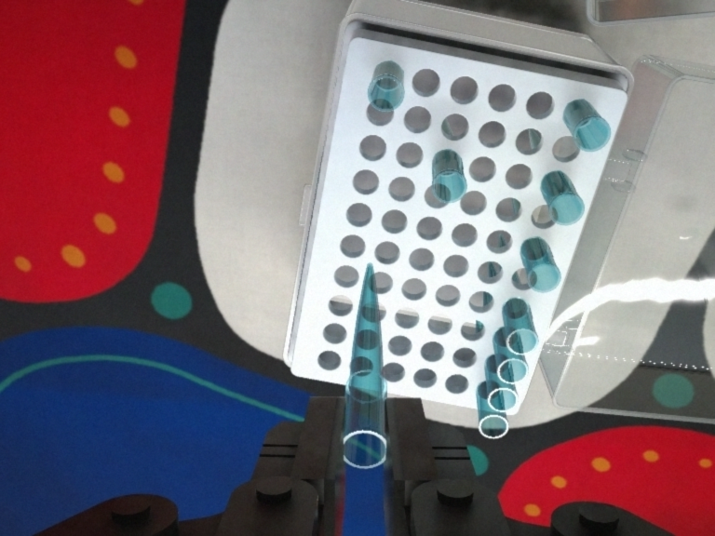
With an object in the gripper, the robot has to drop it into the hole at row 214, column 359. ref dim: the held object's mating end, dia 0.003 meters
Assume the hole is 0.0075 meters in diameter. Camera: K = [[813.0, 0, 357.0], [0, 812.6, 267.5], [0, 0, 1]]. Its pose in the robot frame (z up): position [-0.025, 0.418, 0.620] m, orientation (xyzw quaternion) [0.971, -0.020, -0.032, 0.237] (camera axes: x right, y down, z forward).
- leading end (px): (370, 265)
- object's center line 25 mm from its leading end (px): (368, 316)
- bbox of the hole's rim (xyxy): [346, 203, 371, 226]
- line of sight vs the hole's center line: 24 deg
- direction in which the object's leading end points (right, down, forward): [0.03, -0.47, 0.88]
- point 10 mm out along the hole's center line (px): (357, 229)
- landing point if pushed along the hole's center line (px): (374, 214)
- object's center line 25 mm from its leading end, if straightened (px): (365, 314)
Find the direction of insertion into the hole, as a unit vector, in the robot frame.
[0.00, 0.00, -1.00]
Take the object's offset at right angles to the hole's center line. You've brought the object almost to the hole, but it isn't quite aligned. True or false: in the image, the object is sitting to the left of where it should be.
False
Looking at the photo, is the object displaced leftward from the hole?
No
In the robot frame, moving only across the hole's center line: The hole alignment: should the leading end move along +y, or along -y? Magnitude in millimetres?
0 mm
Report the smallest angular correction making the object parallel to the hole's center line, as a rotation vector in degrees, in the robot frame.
[-1, -1, 0]
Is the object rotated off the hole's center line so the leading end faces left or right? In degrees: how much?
1 deg left
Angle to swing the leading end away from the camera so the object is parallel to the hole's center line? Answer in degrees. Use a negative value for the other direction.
+1
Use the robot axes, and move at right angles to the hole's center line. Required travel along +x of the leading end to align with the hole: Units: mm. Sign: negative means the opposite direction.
-4
